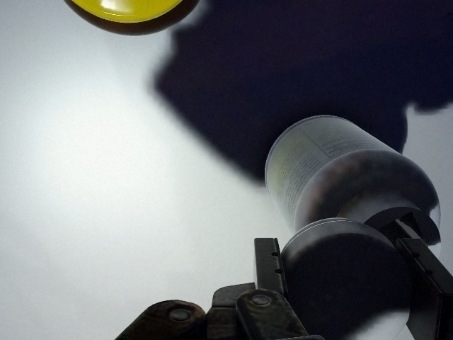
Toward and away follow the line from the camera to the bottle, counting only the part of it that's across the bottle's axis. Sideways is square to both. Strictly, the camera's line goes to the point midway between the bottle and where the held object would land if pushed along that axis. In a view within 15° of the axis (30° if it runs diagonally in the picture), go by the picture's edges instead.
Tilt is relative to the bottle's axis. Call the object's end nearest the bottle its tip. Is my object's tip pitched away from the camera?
Yes.

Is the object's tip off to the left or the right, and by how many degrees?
The right, 4°

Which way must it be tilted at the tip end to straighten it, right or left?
left

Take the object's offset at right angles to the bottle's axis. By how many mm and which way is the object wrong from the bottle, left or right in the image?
19.6 mm left

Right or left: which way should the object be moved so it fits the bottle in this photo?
right

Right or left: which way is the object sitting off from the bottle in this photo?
left
